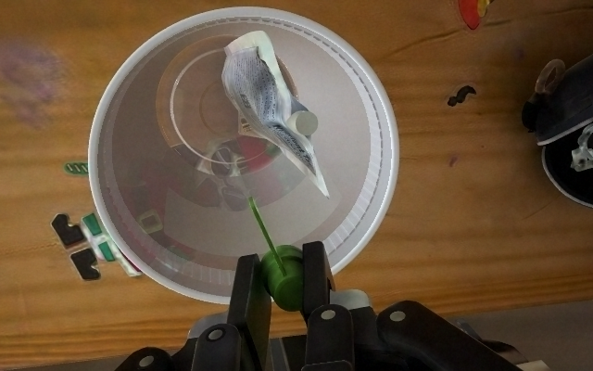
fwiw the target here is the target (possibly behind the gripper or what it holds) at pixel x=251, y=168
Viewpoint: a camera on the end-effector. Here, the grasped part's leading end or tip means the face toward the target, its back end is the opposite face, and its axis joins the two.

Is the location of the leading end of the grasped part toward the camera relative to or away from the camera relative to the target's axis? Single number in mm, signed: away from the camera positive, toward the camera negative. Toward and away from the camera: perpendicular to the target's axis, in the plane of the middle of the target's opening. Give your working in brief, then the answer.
Leading end at (284, 268), target at (251, 168)
Gap along the axis ≈ 25.0 mm
Pushed straight in, it lands at (274, 240)
Its miss has a component of 75.7 px away from the camera
Scale that way ≈ 2.43 px/mm
Offset = 75.7 / 2.43 = 31.2 mm
So: 31.2

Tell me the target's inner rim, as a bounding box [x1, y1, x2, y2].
[96, 17, 392, 299]

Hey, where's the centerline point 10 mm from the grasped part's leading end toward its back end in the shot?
(288, 280)

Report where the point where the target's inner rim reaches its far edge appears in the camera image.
(295, 291)

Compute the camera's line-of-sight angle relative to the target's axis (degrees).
16°

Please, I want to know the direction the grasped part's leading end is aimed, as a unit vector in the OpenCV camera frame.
[-0.16, -0.27, 0.95]
